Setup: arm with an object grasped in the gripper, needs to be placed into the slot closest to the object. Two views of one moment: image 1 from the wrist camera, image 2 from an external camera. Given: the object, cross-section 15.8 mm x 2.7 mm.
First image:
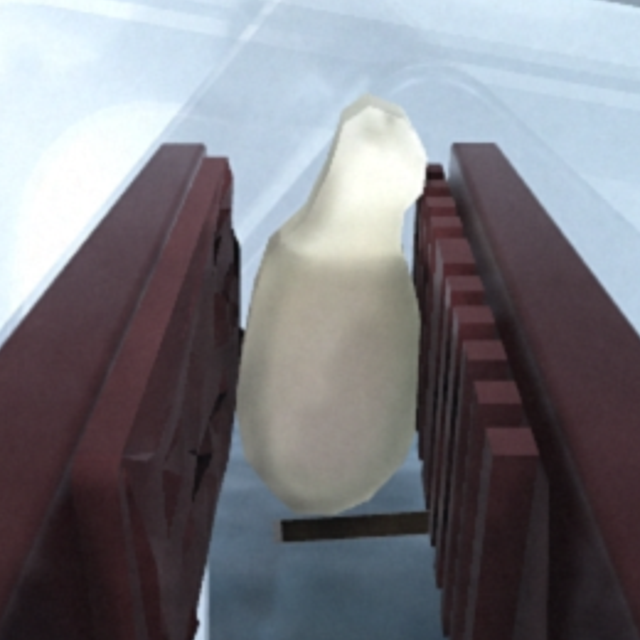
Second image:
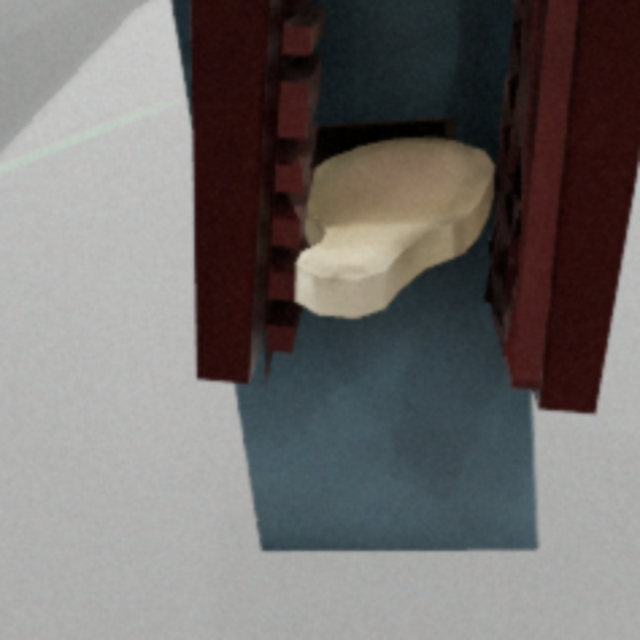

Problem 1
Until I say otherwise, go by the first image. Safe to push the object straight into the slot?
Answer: Not yet. Swing the object's rear end 8° to the left and 10° away from the viewer, pivoting on its leading end. Move the object 5.4 mm to the right and 1.5 mm away from the viewer. Then push it straight in.
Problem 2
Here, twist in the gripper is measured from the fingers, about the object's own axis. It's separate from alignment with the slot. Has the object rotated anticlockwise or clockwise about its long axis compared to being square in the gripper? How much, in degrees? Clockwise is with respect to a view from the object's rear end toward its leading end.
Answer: 10° anticlockwise
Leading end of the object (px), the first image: (318, 506)
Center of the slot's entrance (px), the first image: (379, 525)
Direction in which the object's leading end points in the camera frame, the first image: [-0.12, 0.92, 0.38]
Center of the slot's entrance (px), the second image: (349, 149)
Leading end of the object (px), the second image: (409, 151)
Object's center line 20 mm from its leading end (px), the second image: (379, 226)
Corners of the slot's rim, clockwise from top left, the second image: (251, 132), (446, 119), (449, 165), (257, 177)
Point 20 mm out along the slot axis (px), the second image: (339, 263)
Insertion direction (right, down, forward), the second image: [0.16, -0.47, 0.87]
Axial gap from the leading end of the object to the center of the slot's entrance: 2.3 mm
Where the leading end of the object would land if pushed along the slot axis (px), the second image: (409, 139)
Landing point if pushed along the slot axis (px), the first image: (319, 531)
